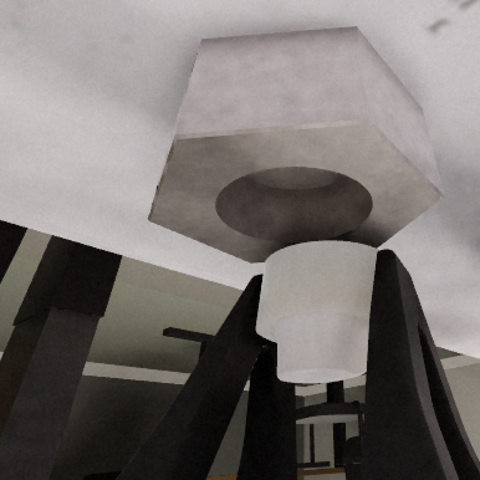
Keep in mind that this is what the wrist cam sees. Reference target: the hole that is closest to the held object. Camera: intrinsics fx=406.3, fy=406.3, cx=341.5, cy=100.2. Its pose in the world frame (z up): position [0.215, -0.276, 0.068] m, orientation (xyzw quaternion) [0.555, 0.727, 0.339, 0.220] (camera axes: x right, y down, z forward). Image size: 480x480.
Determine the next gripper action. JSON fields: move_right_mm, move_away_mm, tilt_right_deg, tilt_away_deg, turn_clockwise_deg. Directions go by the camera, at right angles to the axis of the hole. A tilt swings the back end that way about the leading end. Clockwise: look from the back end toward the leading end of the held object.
{"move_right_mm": -7.5, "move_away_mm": -21.4, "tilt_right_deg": 2, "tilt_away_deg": 0, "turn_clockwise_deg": 0}
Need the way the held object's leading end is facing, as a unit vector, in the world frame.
[-0.01, 0.04, -1.00]
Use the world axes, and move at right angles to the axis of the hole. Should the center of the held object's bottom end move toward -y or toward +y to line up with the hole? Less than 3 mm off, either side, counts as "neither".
-y
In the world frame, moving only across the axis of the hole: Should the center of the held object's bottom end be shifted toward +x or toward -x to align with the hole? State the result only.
-x
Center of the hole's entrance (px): (295, 209)
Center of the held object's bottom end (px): (329, 267)
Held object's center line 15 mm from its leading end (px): (328, 336)
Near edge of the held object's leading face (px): (330, 240)
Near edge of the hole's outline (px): (292, 166)
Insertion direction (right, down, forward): [-0.06, -0.74, 0.67]
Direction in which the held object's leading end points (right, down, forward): [-0.02, -0.73, 0.68]
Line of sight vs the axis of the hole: 62°
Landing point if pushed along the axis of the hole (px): (328, 249)
